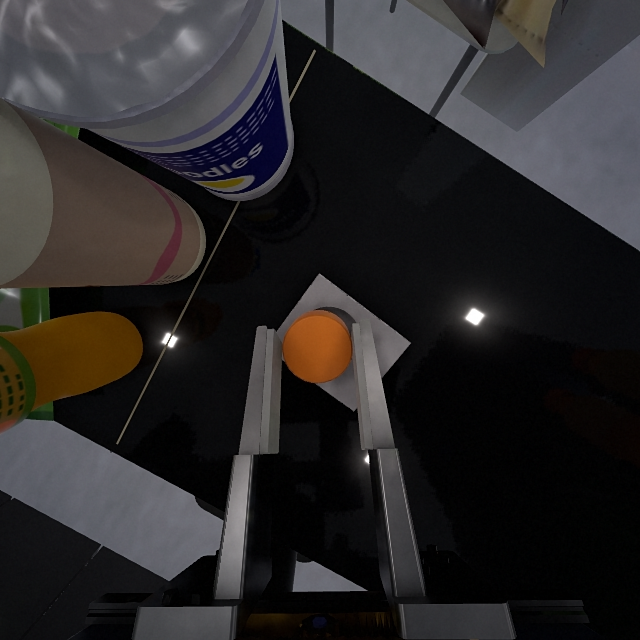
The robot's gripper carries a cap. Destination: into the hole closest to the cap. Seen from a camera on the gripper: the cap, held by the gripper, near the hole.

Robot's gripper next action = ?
Shift the cap 4.8 mm right and 1.5 mm toward the bottom of the picture. Then guide it straight in.
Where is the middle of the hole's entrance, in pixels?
(328, 338)
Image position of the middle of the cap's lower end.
(318, 341)
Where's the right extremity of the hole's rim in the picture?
(360, 338)
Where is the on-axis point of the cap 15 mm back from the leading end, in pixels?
(317, 348)
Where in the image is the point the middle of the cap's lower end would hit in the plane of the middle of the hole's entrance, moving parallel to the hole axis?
(319, 335)
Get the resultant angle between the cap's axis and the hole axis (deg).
0°
